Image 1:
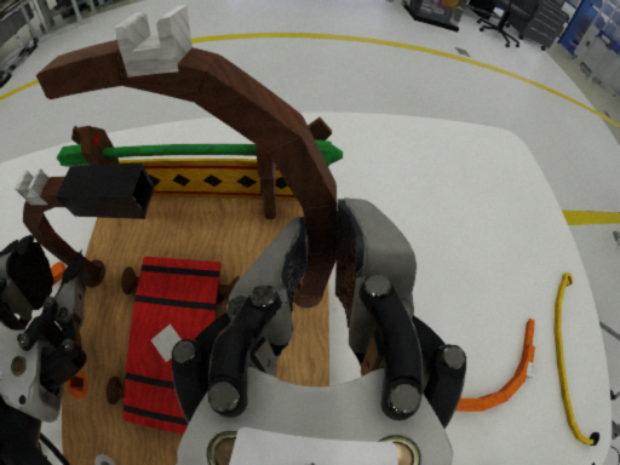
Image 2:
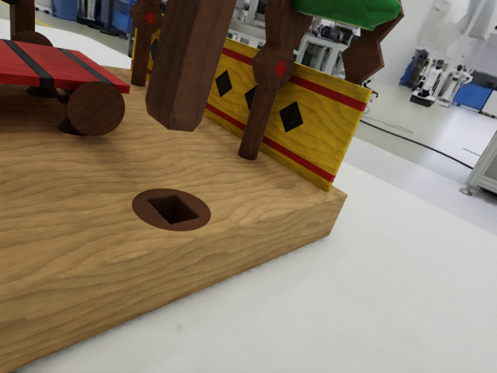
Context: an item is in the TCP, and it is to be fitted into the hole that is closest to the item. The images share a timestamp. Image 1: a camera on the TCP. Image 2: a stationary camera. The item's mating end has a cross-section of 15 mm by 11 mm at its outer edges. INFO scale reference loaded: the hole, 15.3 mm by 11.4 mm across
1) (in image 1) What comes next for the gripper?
Swing the item's rear end 5 degrees down in the image, pivoting on its leading end. Shift the item 0.05 cm left and 0.80 cm up in the image. Then slide it straight in.
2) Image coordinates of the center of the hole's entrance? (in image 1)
(306, 291)
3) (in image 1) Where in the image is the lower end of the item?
(311, 290)
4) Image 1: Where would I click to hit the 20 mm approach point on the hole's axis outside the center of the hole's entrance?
(308, 284)
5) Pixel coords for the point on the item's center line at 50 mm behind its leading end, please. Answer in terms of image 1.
(319, 258)
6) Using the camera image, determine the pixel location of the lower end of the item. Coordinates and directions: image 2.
(169, 123)
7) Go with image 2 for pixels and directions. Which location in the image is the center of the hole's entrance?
(172, 207)
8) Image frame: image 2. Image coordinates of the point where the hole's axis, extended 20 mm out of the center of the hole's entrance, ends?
(183, 157)
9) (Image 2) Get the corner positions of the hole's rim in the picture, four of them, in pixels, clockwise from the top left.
(147, 199), (175, 194), (198, 216), (169, 223)
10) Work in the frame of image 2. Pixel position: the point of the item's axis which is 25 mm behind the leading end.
(192, 37)
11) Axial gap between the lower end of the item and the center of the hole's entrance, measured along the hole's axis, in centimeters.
3.23 cm
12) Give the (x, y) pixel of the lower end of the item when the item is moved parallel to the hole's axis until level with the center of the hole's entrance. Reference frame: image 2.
(153, 212)
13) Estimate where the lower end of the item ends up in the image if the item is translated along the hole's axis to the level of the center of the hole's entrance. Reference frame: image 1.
(307, 301)
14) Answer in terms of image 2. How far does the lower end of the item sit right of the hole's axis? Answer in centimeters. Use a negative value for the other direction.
-0.61
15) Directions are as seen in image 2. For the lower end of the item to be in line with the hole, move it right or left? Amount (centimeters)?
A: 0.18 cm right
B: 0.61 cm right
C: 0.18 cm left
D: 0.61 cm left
B
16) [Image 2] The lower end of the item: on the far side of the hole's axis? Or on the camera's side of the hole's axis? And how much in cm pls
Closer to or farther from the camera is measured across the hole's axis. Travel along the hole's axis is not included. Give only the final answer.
Camera's side, 0.52 cm
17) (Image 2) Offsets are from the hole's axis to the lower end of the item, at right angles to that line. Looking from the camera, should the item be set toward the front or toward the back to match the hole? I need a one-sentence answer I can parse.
It should be set toward the back.
